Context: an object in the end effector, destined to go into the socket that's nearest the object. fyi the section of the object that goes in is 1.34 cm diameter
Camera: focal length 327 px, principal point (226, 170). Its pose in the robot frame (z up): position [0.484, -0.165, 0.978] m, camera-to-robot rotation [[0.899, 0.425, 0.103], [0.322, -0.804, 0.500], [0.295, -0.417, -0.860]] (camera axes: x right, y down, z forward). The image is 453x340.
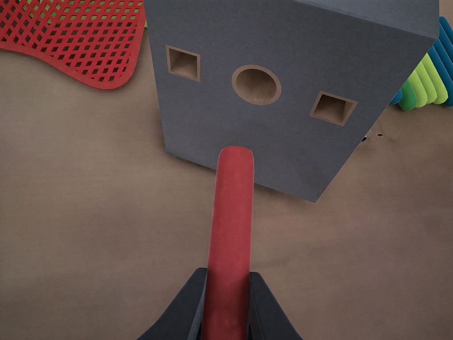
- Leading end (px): (236, 151)
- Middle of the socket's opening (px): (256, 86)
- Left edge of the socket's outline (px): (236, 78)
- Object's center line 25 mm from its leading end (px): (231, 220)
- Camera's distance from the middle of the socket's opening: 13.1 cm
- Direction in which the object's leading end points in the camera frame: [0.07, -0.94, 0.34]
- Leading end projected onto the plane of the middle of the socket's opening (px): (257, 98)
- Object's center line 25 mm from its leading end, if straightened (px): (212, 212)
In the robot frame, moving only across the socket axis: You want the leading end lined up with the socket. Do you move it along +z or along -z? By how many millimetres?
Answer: 5 mm +z
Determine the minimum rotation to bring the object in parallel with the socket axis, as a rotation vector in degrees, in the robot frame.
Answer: [-7, 0, -17]
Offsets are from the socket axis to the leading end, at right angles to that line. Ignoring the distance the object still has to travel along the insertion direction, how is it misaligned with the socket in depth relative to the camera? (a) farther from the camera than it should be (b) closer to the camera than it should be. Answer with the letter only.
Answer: a
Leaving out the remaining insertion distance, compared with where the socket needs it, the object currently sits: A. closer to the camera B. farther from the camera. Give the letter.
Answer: B
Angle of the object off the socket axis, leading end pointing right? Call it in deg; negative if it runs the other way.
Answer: -16
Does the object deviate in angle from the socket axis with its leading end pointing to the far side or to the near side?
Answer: Near side
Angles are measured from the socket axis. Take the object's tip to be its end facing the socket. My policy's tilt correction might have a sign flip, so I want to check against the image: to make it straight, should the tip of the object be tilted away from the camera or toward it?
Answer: The tip should be tilted away from the camera.
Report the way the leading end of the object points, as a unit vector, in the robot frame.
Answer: [-0.30, 0.95, 0.12]
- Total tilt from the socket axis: 19 deg
